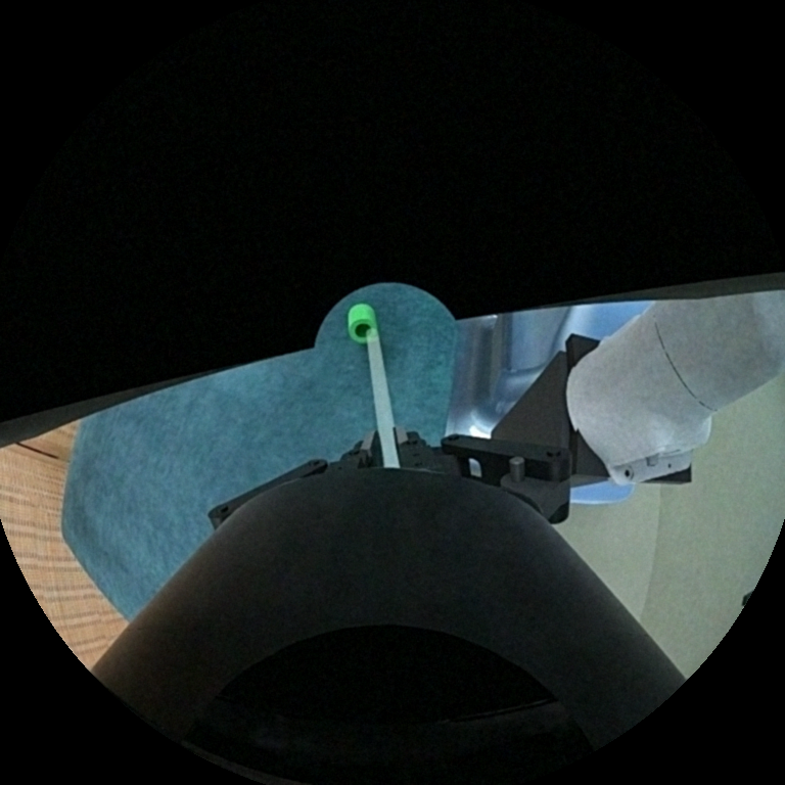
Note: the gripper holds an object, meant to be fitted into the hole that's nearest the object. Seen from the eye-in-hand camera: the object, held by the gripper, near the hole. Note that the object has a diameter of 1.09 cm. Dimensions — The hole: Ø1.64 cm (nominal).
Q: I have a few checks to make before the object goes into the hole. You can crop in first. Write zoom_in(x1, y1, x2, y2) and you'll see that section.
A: zoom_in(310, 280, 420, 390)
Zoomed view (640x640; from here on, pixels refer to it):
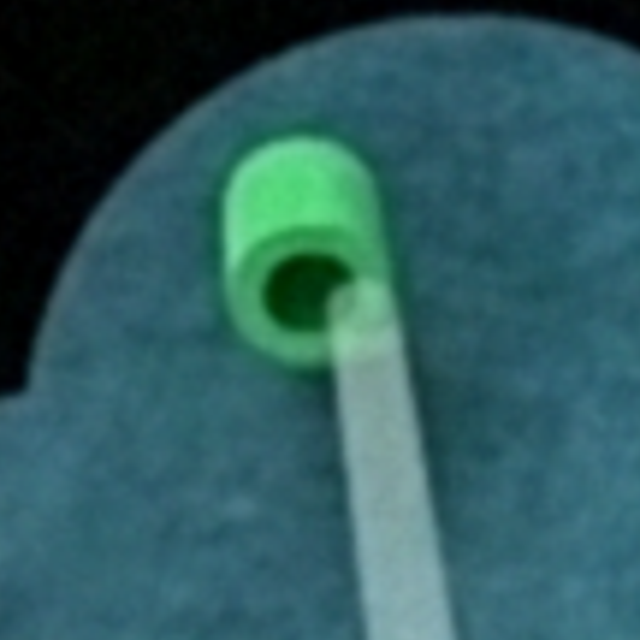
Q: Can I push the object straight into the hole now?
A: No. Shift the object 0.0082 m left and 0.0036 m away from the camera. Then guide it straight in.
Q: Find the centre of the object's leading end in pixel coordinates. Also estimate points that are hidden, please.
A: (362, 308)
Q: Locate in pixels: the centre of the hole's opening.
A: (309, 293)
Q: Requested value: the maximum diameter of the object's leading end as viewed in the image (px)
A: 68
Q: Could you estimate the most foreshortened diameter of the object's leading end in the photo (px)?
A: 56
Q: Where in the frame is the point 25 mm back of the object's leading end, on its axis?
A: (375, 399)
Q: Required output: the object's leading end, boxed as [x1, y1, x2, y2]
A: [328, 279, 395, 336]
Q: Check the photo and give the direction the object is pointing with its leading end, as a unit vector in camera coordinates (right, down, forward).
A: [-0.14, -0.71, 0.69]
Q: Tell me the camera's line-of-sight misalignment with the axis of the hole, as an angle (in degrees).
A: 32.4
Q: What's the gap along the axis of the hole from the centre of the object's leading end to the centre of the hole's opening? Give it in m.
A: 0.0121 m
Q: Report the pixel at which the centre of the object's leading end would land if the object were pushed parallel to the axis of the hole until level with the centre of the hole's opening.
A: (356, 269)
